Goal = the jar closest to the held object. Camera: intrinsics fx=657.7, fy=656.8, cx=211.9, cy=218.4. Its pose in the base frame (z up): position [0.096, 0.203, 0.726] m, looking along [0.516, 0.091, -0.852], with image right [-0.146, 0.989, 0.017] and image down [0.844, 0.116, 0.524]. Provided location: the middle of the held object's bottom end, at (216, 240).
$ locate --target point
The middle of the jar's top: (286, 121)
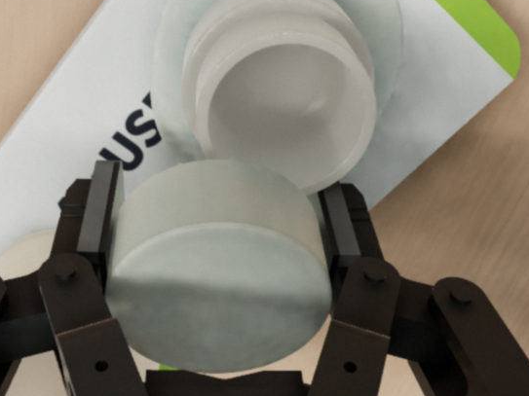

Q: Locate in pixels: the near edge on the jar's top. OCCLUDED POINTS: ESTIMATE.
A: (277, 31)
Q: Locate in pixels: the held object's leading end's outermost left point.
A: (116, 252)
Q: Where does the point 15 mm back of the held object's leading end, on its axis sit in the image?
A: (217, 283)
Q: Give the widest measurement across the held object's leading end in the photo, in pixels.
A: 206 px
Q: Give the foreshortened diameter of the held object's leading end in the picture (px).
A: 148 px
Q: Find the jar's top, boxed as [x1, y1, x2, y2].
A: [195, 31, 377, 199]
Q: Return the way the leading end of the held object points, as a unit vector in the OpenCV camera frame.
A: [-0.02, -0.67, 0.74]
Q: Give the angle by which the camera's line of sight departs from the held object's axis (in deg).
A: 44°
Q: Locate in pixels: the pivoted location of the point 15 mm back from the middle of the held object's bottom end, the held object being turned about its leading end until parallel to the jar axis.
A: (217, 275)
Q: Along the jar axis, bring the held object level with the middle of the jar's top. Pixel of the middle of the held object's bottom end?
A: (215, 229)
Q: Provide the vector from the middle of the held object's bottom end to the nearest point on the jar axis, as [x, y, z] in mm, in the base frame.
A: [-33.2, 12.4, 0.0]
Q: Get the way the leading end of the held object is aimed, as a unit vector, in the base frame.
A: [-0.18, -0.03, -0.98]
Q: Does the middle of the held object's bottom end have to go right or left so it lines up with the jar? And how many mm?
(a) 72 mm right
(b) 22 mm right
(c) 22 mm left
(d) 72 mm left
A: b
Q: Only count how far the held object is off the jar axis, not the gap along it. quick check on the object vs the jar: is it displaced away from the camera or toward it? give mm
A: away from the camera, 28 mm
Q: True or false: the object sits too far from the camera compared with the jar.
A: True
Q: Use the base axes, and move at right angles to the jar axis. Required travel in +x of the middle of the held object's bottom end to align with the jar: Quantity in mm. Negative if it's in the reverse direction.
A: -33
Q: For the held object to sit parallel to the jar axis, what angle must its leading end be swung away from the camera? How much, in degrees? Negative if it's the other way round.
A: 10
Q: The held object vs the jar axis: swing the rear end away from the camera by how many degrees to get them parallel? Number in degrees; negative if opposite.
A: -10
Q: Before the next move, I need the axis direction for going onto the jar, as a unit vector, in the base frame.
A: [0.00, 0.00, -1.00]
